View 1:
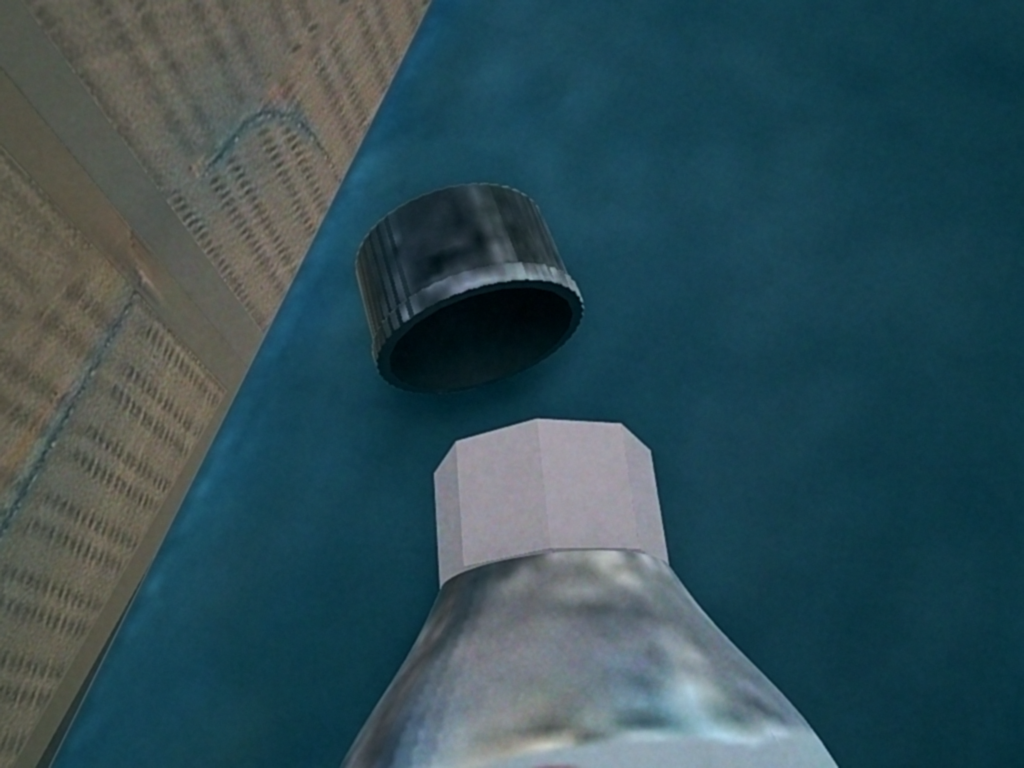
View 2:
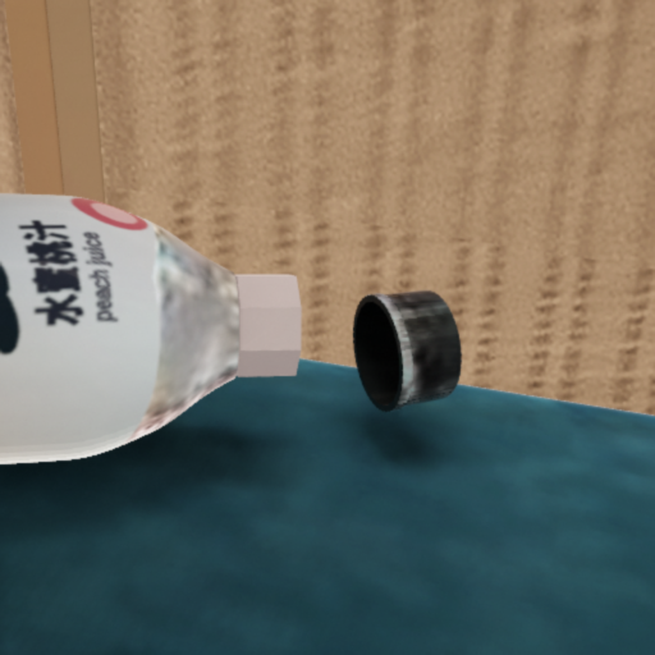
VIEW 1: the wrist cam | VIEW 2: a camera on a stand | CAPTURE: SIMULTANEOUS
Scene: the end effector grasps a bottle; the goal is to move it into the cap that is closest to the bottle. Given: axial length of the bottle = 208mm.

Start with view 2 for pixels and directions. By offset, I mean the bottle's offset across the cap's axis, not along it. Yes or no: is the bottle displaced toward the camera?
Yes
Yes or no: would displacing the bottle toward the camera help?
No
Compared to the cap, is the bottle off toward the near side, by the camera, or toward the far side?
Toward the near side, 8 mm.
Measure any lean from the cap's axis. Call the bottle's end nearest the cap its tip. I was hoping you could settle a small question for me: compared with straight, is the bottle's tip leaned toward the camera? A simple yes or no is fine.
Yes
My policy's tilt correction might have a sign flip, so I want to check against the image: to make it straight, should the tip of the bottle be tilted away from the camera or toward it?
The tip should be tilted away from the camera.
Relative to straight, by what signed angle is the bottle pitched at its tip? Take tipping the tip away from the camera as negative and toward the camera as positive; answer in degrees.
+10°
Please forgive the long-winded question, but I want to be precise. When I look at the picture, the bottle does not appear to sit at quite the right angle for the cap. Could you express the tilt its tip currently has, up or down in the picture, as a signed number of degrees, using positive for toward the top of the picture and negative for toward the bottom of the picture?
-8°
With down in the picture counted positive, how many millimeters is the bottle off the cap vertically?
-11 mm
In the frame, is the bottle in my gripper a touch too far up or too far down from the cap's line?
up
